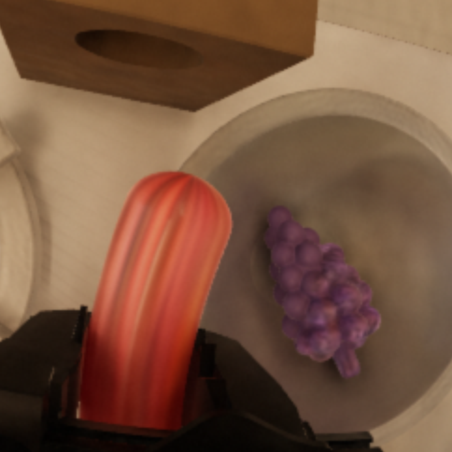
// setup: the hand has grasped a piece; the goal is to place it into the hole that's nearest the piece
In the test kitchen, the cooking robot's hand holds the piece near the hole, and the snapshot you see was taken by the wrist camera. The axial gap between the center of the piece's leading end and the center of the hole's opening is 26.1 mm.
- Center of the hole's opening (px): (138, 51)
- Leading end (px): (179, 171)
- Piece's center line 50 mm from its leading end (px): (152, 367)
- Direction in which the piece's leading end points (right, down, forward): [0.14, -0.99, 0.10]
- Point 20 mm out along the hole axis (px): (123, 134)
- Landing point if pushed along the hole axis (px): (196, 64)
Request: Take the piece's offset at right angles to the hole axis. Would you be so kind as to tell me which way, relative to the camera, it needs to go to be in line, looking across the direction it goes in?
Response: Toward the camera
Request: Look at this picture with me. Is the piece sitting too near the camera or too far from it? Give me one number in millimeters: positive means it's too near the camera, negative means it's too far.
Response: -4 mm
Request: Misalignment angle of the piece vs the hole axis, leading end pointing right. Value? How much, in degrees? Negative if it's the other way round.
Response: -1
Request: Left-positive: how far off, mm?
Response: -14 mm
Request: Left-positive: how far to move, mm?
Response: 14 mm
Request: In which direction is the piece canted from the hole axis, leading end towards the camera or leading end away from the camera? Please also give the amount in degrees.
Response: Towards, 5 degrees
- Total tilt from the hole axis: 5 degrees
